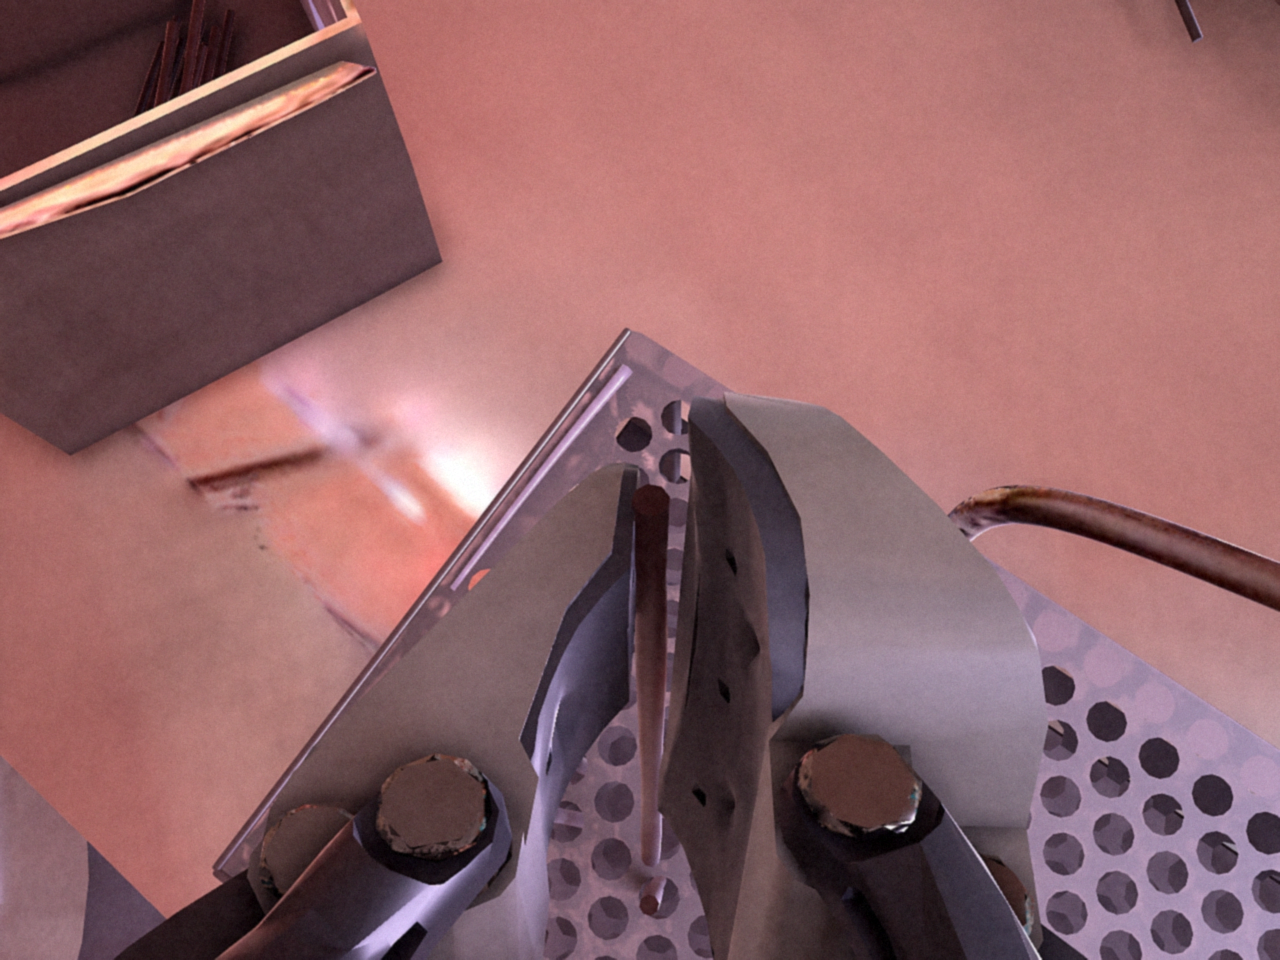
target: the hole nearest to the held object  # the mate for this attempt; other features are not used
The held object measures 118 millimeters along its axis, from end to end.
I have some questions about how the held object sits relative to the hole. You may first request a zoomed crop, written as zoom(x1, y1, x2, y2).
zoom(570, 790, 740, 960)
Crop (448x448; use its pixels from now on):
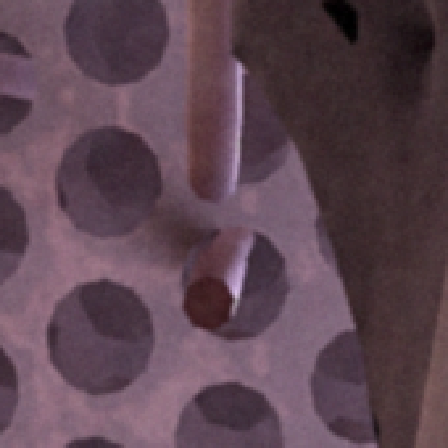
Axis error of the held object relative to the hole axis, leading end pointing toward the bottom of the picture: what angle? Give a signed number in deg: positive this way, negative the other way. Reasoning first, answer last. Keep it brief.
Leading end at (213, 178)
30 mm back along its center line: (213, 34)
If it were straight, that would be at (202, 202)
The difference has a component of 167.5 px toward the top of the picture
At about 17.76 px/mm, that's 167.5 / 17.76 = 9.4 mm
Its tail end leans asin(9.4 / 30) = 18° that way, so its leading end points toward the bottom of the picture
=> 18
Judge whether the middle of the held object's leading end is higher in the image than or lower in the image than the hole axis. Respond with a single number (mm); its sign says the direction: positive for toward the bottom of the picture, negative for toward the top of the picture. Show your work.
Leading end at (213, 178), hole at (242, 129)
Gap along the axis ≈ 24.5 mm
Pushed straight in, it lands at (219, 163)
Its miss has a component of 33.5 px toward the bottom of the picture
Scale that way ≈ 13.91 px/mm
Offset = 33.5 / 13.91 = 2.4 mm
=> 2.4
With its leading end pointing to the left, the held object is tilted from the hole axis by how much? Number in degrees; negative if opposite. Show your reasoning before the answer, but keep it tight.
Leading end at (213, 178)
30 mm back along its center line: (213, 34)
If it were straight, that would be at (202, 202)
The difference has a component of 10.3 px to the right
At about 17.0 px/mm, that's 10.3 / 17.0 = 0.6 mm
Its tail end leans asin(0.6 / 30) = 1° that way, so its leading end points to the left
=> 1
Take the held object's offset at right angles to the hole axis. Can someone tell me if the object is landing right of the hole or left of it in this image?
It's landing left of it.
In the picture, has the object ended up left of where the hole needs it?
Yes
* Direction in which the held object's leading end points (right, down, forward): [0.01, 0.55, 0.83]
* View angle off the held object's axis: 16°
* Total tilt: 18°
